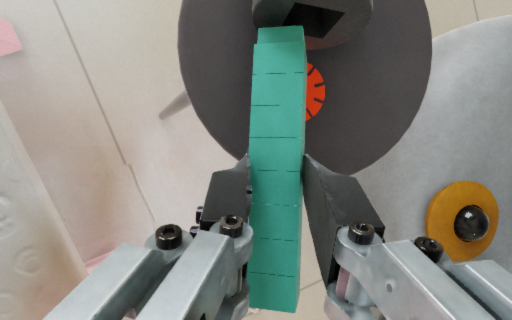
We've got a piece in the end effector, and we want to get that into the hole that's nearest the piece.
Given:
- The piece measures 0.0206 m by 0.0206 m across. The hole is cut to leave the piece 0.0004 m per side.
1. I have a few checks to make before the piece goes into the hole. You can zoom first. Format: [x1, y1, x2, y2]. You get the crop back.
[170, 0, 440, 270]
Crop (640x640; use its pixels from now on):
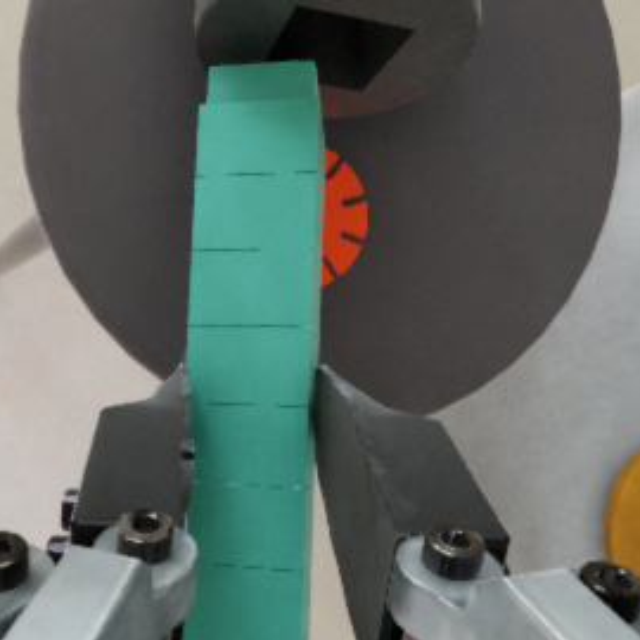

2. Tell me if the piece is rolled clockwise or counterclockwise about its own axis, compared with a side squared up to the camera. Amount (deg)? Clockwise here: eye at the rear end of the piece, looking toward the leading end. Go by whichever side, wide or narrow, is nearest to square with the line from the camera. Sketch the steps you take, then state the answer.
Across its leading end, its midline runs from (218, 91) to (318, 85)
Square to the camera, that would run from (217, 87) to (318, 89)
So it's rolled about 9° counterclockwise
So: Counterclockwise, 9°

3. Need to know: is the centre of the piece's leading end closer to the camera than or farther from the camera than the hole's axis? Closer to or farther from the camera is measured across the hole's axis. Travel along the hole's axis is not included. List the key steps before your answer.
Leading end at (267, 88), hole at (332, 52)
Gap along the axis ≈ 4.9 mm
Pushed straight in, it lands at (268, 63)
Its miss has a component of 10.7 px farther from the camera
Scale that way ≈ 3.07 px/mm
Offset = 10.7 / 3.07 = 3.5 mm
So: Farther

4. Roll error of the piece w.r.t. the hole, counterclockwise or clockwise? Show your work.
Across its leading end, its midline runs from (218, 91) to (318, 85)
Matched to the hole, that would run from (218, 80) to (314, 95)
So it's rolled about 25° counterclockwise
So: Counterclockwise

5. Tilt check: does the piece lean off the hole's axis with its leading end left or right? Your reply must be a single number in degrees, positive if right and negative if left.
0

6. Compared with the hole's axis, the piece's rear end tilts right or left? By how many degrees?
0°

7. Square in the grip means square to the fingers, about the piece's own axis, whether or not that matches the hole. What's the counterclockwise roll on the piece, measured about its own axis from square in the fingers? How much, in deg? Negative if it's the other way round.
14

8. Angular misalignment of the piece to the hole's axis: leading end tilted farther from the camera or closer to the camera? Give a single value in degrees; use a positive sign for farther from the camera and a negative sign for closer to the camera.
-2

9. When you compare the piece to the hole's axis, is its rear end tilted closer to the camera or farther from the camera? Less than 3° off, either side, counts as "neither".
neither

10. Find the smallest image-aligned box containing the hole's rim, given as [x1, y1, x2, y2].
[257, 5, 416, 91]

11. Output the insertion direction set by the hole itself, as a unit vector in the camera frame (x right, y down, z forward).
[0.06, -0.99, 0.12]

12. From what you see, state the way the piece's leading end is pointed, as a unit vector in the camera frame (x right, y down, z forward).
[0.05, -0.99, 0.10]

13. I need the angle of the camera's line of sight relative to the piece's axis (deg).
63°

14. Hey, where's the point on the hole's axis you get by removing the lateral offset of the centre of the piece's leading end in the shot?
(331, 78)
